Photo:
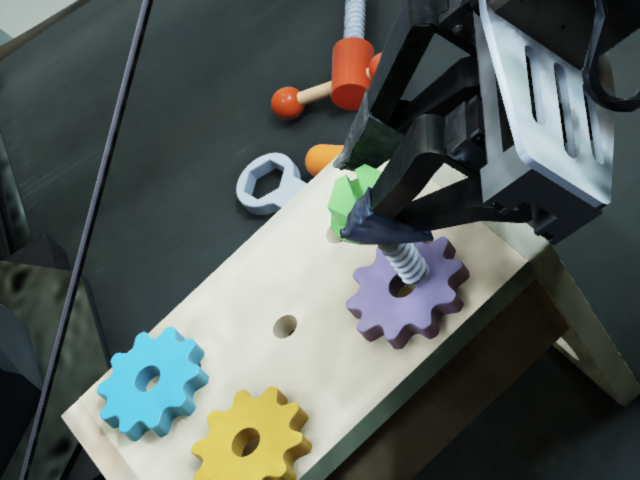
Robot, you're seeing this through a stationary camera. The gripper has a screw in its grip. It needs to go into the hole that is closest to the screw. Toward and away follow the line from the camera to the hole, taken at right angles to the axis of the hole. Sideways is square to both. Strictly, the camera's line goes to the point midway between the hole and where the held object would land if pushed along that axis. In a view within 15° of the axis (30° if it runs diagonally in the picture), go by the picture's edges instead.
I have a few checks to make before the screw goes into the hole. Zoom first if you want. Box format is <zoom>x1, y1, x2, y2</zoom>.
<zoom>360, 210, 470, 320</zoom>
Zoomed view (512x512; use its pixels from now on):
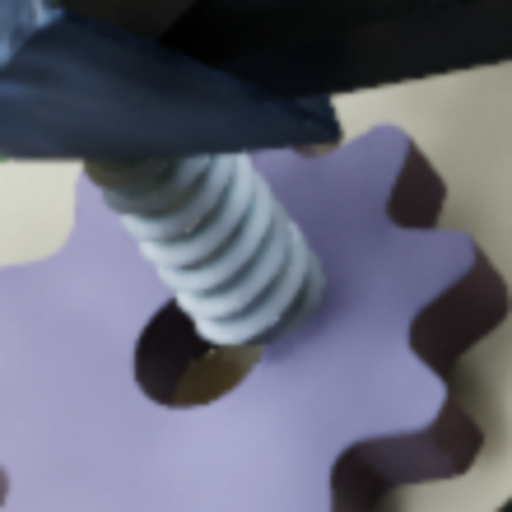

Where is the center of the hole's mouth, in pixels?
(199, 344)

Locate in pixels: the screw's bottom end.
(270, 298)

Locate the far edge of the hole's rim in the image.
(165, 302)

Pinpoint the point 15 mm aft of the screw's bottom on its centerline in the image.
(202, 202)

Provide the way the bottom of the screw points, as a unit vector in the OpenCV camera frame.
[0.44, 0.58, 0.68]

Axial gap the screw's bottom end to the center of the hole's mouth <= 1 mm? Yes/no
Yes

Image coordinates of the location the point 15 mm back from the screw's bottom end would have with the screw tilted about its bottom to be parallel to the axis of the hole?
(199, 210)

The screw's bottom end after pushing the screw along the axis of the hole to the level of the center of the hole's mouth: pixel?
(273, 303)
